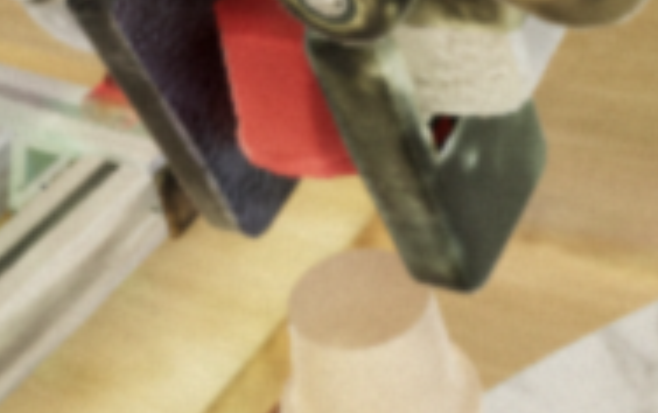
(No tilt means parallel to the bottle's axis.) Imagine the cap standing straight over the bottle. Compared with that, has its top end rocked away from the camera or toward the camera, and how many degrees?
Away from the camera, 9 degrees.
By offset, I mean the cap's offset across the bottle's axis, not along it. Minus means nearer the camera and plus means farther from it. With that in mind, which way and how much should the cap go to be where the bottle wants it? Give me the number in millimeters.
+1 mm
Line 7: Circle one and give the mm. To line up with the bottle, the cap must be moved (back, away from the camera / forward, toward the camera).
Back, away from the camera, 1 mm
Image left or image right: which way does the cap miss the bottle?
Image right
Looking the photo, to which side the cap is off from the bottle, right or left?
Right
